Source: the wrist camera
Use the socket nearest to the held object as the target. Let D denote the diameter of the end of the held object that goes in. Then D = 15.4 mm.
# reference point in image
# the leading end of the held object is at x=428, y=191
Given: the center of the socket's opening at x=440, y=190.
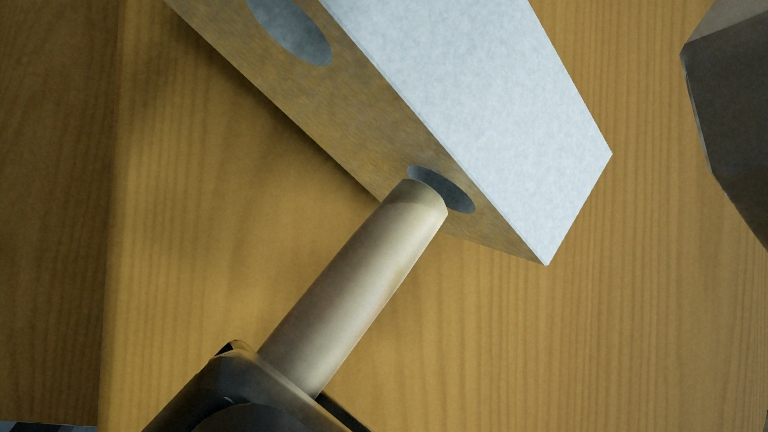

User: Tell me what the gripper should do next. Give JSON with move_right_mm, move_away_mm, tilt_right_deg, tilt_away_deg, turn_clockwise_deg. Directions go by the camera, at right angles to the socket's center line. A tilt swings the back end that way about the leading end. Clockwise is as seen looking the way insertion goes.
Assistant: {"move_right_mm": 2.1, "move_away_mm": 0.2, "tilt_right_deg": 4, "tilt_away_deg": 1, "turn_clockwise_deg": 0}
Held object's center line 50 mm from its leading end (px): x=290, y=368
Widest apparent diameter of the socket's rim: 80 px
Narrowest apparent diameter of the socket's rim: 25 px
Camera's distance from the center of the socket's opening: 11.6 cm
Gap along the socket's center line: 1.9 mm
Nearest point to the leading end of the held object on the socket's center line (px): x=436, y=196
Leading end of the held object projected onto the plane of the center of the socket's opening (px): x=433, y=185
